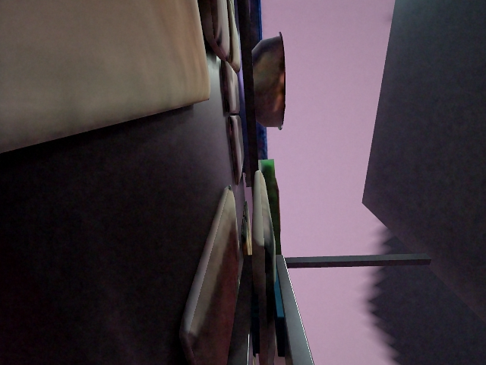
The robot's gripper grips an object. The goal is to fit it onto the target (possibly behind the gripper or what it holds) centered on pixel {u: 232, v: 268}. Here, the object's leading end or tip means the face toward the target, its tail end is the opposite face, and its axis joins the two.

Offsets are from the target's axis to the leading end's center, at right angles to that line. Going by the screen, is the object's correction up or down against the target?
The correction is down on the screen.
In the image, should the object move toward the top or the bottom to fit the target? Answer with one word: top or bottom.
bottom
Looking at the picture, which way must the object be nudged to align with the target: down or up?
Down
